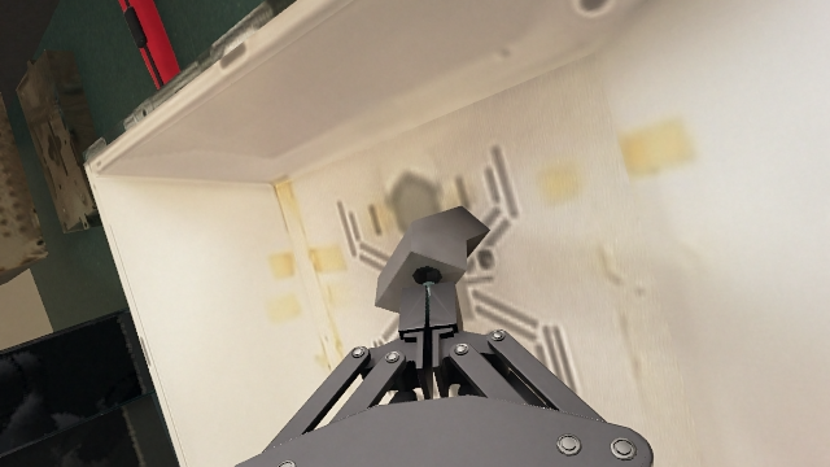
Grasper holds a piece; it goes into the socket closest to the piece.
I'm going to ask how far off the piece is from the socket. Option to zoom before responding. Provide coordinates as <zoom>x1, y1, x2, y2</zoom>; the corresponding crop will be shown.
<zoom>370, 190, 500, 320</zoom>
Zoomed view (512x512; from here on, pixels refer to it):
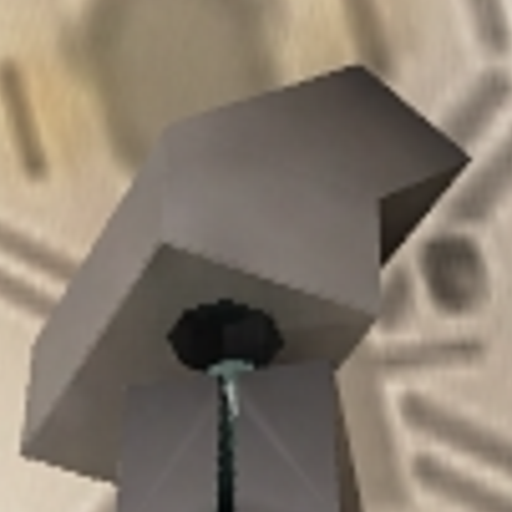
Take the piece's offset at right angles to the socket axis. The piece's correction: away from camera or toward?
Toward the camera.
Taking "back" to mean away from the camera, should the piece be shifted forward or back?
forward
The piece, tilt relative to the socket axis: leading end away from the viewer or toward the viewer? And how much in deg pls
Can't tell exactly from this view: somewhere between 22° toward and 8° away. A closer look or another angle would help.
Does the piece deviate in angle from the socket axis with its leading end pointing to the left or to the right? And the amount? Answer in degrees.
left, 8°
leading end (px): [230, 374]
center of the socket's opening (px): [225, 339]
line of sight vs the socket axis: 48°
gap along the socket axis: 1 mm
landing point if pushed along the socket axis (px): [230, 364]
